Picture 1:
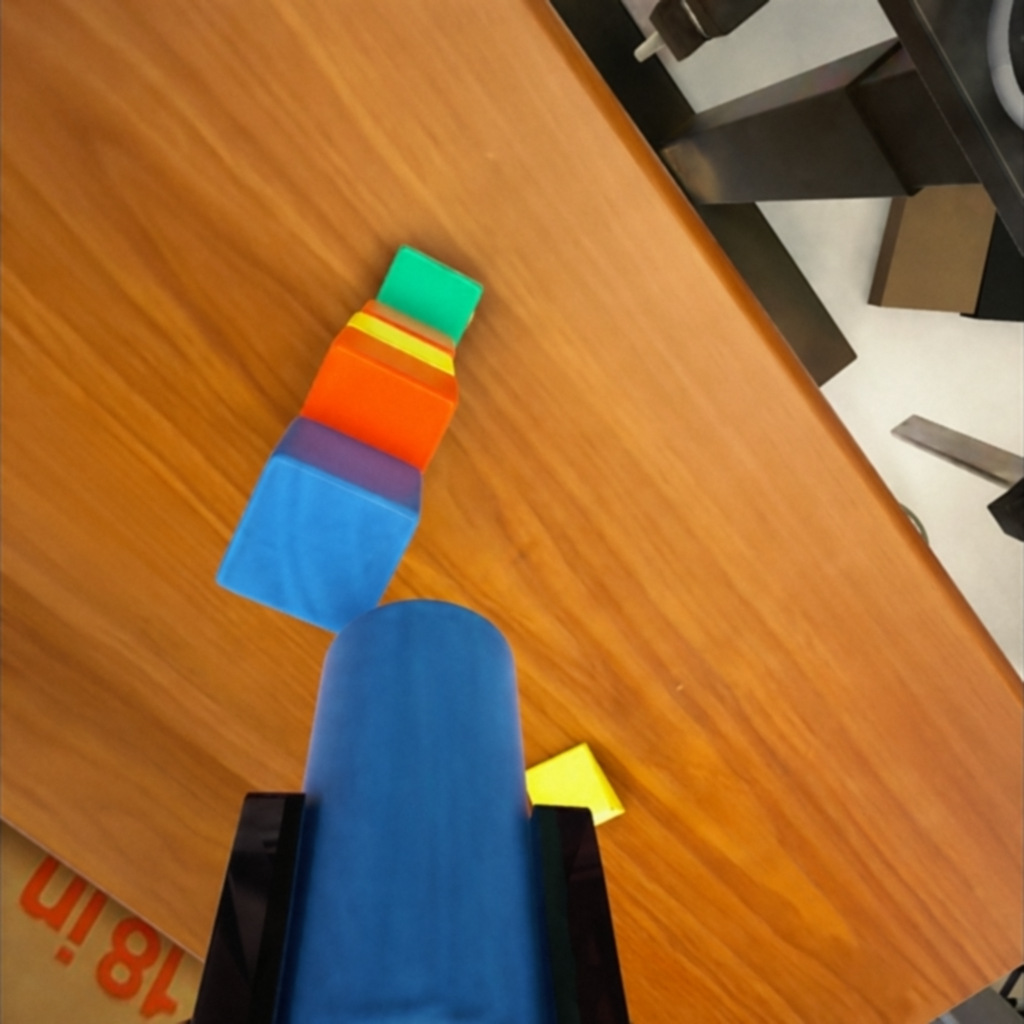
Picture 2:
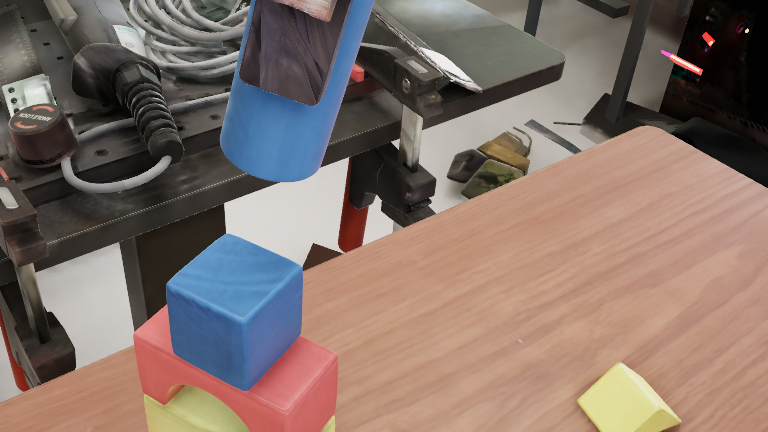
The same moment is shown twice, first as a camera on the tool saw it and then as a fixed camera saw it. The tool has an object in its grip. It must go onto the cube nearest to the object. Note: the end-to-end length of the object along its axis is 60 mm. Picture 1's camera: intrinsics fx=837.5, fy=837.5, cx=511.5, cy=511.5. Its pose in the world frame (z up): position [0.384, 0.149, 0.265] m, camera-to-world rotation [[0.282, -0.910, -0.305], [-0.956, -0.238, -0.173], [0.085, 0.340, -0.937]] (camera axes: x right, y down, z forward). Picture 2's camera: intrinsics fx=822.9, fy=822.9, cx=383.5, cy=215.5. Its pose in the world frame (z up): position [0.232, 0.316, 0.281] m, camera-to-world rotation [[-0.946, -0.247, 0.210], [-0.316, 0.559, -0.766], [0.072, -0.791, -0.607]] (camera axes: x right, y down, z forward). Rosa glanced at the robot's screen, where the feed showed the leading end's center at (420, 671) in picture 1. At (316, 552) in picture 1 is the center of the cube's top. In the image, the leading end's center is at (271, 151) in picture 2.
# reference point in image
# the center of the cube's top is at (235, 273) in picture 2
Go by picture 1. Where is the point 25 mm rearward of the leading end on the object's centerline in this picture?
(415, 803)
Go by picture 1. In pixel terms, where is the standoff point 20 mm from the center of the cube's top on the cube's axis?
(300, 599)
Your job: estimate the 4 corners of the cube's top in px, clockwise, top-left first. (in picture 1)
(270, 449), (423, 517), (358, 645), (210, 586)
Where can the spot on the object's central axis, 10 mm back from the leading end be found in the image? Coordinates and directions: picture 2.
(278, 122)
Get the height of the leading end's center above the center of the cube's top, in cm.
3.1
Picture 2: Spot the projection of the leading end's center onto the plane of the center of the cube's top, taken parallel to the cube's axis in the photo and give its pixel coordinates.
(272, 233)
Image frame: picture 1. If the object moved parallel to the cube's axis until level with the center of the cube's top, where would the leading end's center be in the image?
(422, 587)
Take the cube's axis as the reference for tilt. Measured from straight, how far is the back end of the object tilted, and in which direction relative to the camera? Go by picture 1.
12.6°, away from the camera
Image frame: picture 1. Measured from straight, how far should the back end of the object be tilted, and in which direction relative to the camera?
12.6°, toward the camera
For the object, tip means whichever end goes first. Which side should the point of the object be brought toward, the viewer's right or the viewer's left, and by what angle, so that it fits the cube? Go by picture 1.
The viewer's right, 2.0°
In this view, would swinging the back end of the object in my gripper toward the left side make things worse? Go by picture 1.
No
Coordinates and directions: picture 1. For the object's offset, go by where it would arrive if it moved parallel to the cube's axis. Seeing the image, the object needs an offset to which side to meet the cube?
The left
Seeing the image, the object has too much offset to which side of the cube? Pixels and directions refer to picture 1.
The right
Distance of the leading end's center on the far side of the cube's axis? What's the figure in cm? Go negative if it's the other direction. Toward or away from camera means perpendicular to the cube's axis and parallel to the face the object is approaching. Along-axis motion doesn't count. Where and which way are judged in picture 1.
0.4
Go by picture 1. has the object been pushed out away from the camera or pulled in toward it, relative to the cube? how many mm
pushed out away from the camera, 4 mm
